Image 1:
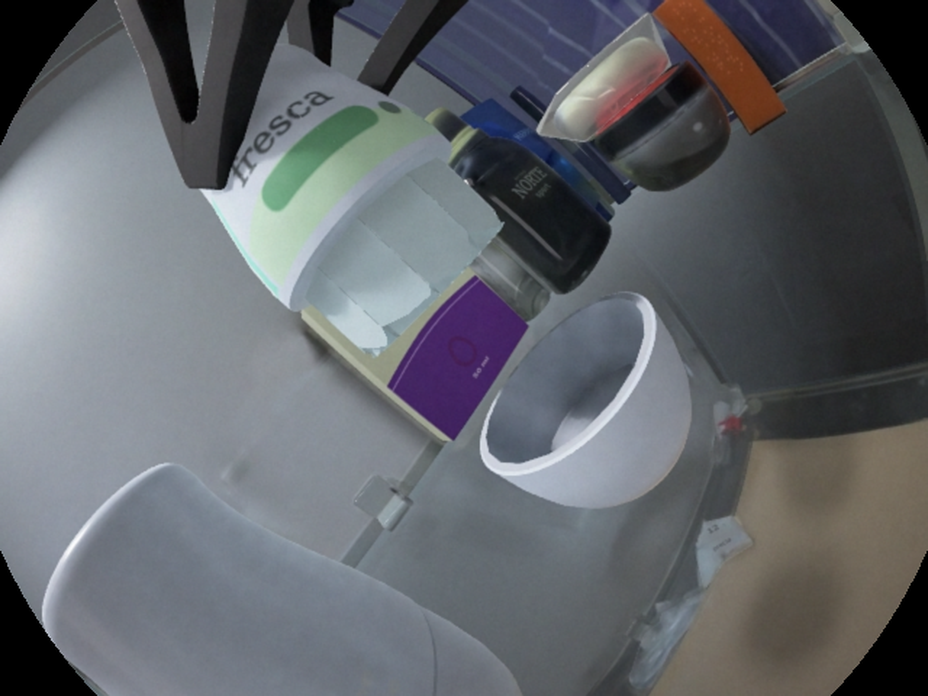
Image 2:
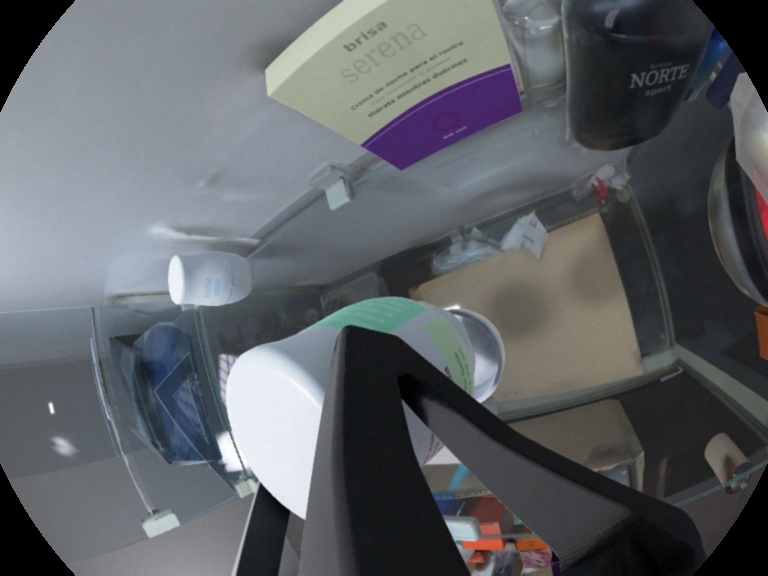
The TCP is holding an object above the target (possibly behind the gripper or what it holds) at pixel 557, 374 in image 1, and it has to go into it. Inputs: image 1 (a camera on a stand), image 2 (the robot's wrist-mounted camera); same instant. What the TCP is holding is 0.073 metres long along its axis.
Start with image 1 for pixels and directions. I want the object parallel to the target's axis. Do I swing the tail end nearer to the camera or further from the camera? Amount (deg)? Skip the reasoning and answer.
further, 2°

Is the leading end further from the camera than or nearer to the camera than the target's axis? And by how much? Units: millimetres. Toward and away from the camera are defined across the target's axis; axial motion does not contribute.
further, 10 mm

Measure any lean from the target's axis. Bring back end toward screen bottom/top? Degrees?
Toward screen bottom, 2°

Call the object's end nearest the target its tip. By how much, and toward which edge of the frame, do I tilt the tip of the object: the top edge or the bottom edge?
2° toward the top edge
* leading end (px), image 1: (435, 288)
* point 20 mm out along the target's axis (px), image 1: (496, 316)
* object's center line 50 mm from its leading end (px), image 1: (295, 157)
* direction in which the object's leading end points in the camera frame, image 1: [0.71, 0.67, 0.23]
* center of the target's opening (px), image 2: (451, 361)
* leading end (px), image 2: (419, 357)
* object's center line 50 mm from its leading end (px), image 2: (344, 411)
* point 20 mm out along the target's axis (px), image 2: (437, 373)
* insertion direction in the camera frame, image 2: [0.52, -0.04, 0.85]
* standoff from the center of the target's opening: 33 mm
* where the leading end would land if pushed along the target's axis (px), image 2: (447, 340)
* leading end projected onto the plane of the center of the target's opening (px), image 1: (533, 376)
